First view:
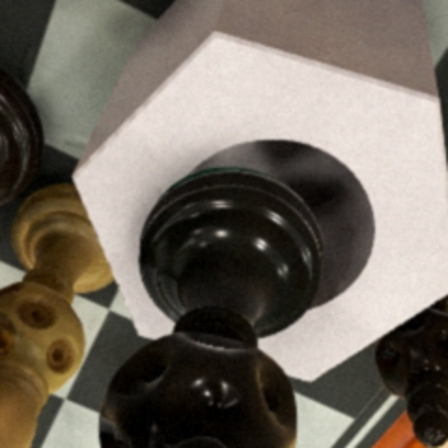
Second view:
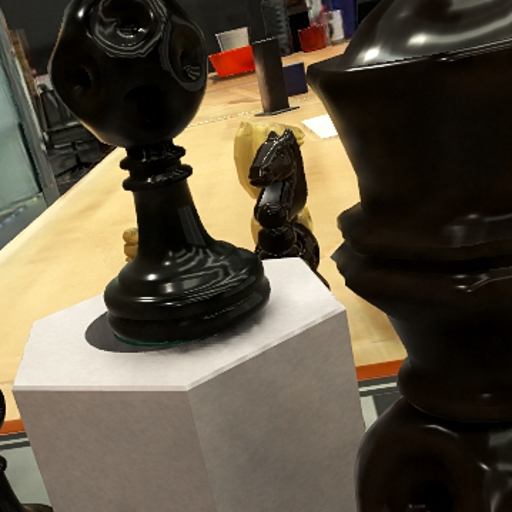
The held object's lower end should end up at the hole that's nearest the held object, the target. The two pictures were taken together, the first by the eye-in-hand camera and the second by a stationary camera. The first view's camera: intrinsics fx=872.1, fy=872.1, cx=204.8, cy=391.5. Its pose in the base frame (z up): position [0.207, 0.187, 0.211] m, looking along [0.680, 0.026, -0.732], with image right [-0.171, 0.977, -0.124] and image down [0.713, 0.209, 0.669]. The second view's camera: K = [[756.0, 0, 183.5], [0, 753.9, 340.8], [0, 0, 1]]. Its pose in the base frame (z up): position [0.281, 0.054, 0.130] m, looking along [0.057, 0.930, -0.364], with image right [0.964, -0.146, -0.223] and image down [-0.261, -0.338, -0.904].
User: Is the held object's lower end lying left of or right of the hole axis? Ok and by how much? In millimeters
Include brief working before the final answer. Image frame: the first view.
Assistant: Leading end at (231, 247), hole at (269, 233)
Gap along the axis ≈ 1.5 mm
Pushed straight in, it lands at (232, 242)
Its miss has a component of 35.2 px left
Scale that way ≈ 5.72 px/mm
Offset = 35.2 / 5.72 = 6.2 mm
Answer: left, 6.2 mm
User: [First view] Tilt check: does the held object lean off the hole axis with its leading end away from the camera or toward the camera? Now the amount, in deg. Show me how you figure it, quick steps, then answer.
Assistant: Leading end at (231, 247)
30 mm back along its center line: (212, 356)
If it were straight, that would be at (210, 357)
The difference has a component of 1.0 px toward the camera
At about 5.09 px/mm, that's 1.0 / 5.09 = 0.2 mm
Its rear end leans asin(0.2 / 30) = 0° that way
Answer: 0 degrees
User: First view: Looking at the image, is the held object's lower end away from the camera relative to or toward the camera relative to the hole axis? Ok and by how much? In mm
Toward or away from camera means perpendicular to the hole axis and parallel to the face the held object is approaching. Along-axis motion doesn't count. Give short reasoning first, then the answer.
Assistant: The first view: leading end at (231, 247), hole at (269, 233)
The second view: leading end at (190, 312), hole at (171, 314)
Let g be the gap along the axis, d the offset away from the first view's camera, and s the offset to the right in the first view
s ≈ -6.1 mm
In the first view it looks 3.2 mm out along the axis: 0.53 g + 0.85 d + 0.03 s = 3.2
In the second view it looks -0.4 mm out along the axis: 0.94 g + 0.04 d + 0.32 s = -0.4
Solving: g = 1.5 mm, d = 3.0 mm
Answer: away, 3.0 mm
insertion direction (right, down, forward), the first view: [0.12, -0.67, 0.73]
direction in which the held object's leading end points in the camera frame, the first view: [0.12, -0.67, 0.74]
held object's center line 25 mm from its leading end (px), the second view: (159, 184)
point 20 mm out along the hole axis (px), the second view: (147, 218)
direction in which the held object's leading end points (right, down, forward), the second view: [0.23, 0.90, 0.36]
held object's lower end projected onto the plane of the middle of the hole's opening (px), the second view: (192, 319)
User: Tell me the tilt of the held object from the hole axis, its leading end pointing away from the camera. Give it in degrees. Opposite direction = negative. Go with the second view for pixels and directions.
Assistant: 0
